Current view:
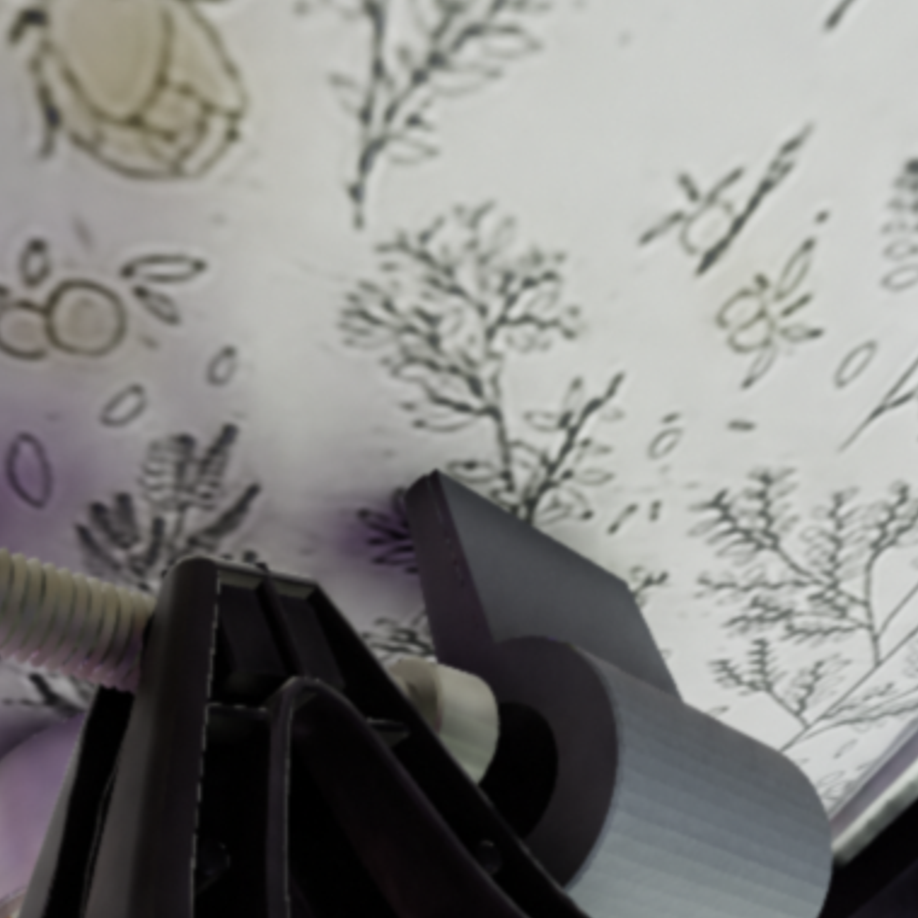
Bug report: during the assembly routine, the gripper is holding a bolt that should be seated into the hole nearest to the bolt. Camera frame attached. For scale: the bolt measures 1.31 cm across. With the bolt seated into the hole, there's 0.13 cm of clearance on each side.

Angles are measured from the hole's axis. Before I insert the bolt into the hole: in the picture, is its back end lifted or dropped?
Dropped
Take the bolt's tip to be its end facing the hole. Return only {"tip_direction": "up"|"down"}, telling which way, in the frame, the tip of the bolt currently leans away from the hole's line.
{"tip_direction": "up"}
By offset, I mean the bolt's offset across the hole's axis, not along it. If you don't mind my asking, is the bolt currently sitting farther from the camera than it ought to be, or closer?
farther
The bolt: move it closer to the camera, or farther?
Closer
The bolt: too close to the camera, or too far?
Too far
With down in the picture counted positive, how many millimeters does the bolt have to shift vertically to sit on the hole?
2.1 mm
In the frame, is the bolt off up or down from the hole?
up
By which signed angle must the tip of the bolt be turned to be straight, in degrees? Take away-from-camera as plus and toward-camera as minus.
+4°
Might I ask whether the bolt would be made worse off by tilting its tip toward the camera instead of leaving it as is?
Yes
